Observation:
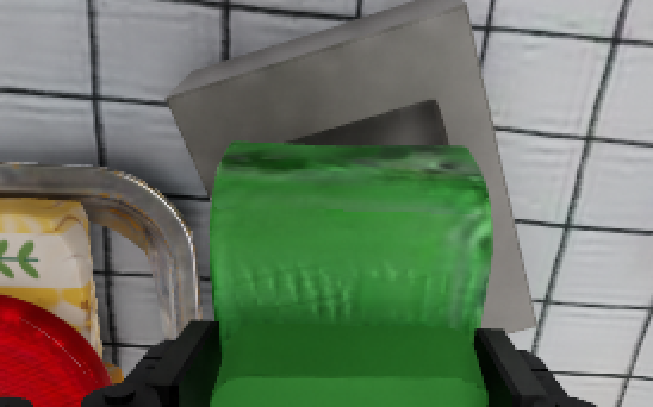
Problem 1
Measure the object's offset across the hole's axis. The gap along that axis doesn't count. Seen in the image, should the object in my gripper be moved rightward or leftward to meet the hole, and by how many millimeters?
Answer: Rightward, 6.1 mm
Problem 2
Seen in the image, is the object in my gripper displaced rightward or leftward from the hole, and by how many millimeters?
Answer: Leftward, 6.1 mm
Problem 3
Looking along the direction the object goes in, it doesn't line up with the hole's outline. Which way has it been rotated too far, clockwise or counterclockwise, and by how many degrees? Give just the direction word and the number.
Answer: clockwise 18
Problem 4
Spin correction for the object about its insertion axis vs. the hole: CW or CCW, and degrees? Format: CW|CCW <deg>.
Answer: CCW 18
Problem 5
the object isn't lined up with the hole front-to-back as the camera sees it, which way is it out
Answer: forward, toward the camera
